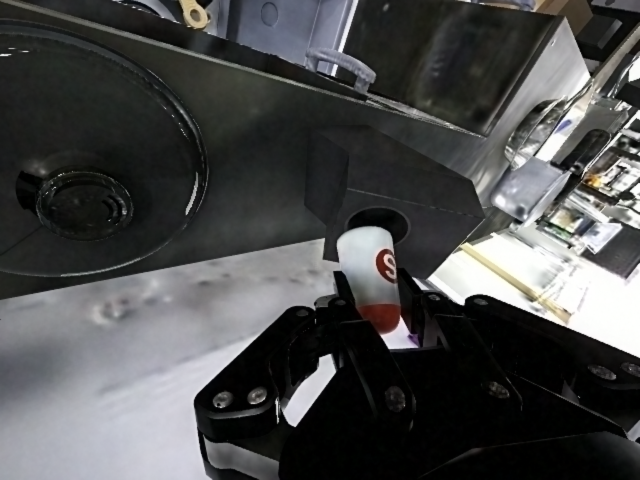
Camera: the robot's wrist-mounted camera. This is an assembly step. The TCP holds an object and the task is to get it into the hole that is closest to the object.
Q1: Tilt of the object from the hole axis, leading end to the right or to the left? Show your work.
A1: Leading end at (363, 237)
50 mm back along its center line: (375, 316)
If it were straight, that would be at (362, 309)
The difference has a component of 12.5 px to the right
At about 1.87 px/mm, that's 12.5 / 1.87 = 6.7 mm
Its tail end leans asin(6.7 / 50) = 8° that way, so its leading end points to the left
So: Left

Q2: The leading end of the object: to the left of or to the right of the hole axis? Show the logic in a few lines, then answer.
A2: Leading end at (363, 237), hole at (376, 229)
Gap along the axis ≈ 6.9 mm
Pushed straight in, it lands at (363, 229)
Its miss has a component of 13.3 px to the left
Scale that way ≈ 1.56 px/mm
Offset = 13.3 / 1.56 = 8.5 mm
So: Left

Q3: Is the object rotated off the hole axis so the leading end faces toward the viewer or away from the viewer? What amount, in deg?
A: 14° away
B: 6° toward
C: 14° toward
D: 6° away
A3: C

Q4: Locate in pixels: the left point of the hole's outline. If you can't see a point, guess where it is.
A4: (346, 229)

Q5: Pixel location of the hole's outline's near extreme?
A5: (377, 207)

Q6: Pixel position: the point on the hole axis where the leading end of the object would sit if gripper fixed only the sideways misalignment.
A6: (376, 237)
